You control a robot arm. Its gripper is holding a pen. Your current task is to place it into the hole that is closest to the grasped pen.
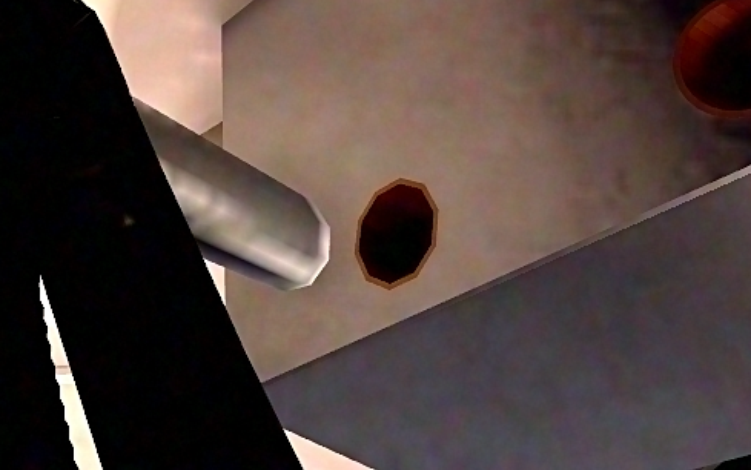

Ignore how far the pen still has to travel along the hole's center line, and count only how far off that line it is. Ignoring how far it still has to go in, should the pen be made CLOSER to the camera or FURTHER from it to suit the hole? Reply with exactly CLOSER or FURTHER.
FURTHER

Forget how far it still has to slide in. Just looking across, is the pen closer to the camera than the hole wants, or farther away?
closer

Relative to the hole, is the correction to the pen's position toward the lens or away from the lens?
Away from the lens

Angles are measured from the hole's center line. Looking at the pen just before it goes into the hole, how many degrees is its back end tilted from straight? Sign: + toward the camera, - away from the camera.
+25°

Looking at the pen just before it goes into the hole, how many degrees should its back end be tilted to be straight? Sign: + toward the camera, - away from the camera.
-25°

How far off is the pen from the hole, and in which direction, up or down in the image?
6 mm down

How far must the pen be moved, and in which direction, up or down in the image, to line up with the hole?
6 mm up

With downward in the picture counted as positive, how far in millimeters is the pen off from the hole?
+6 mm
